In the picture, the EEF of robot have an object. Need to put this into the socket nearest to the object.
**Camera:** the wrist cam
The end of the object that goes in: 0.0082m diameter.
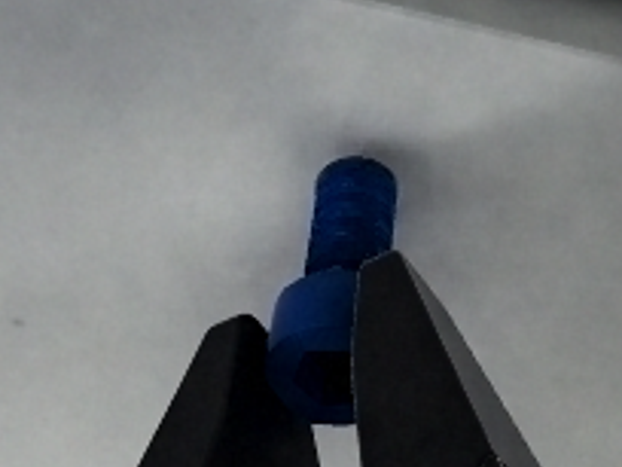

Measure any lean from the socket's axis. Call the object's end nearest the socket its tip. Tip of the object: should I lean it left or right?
Right.

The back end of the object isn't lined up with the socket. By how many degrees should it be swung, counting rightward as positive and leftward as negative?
-2°

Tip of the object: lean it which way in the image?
Right

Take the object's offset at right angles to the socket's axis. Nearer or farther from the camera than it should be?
nearer

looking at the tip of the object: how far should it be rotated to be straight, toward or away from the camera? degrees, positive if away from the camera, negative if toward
+3°

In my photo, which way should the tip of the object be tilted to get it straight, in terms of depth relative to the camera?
Away from the camera

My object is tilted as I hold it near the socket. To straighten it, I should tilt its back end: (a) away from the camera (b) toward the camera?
b
